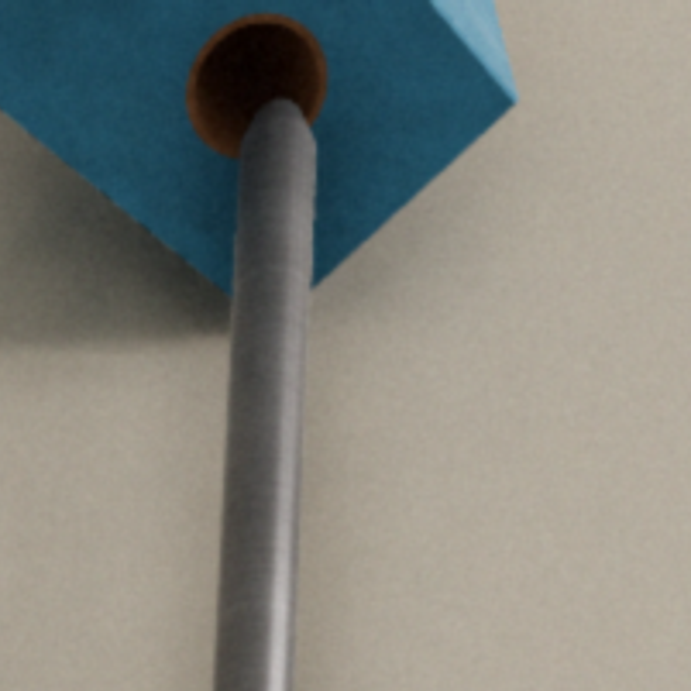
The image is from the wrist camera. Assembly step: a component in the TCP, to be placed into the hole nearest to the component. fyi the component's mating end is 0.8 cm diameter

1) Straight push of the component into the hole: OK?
No. Swing the component's rear end 10.3° right and 6.4° towards the camera, pivoting on its leading end. Then guide it straight in.
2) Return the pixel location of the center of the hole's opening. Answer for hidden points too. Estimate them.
(256,90)
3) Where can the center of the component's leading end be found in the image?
(279,118)
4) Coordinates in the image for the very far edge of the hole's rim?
(267,149)
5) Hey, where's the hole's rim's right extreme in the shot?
(319,70)
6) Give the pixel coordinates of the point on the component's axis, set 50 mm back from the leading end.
(259,545)
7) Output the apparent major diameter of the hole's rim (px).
136 px
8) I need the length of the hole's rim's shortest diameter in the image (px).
118 px
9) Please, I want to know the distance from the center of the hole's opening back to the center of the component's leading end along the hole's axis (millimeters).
4.4 mm
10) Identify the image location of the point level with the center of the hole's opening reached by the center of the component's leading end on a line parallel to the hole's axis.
(274,89)
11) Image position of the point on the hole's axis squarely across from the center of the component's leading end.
(261,119)
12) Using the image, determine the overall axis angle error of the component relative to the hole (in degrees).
12.1°
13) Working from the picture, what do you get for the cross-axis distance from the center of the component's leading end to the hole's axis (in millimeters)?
1.9 mm
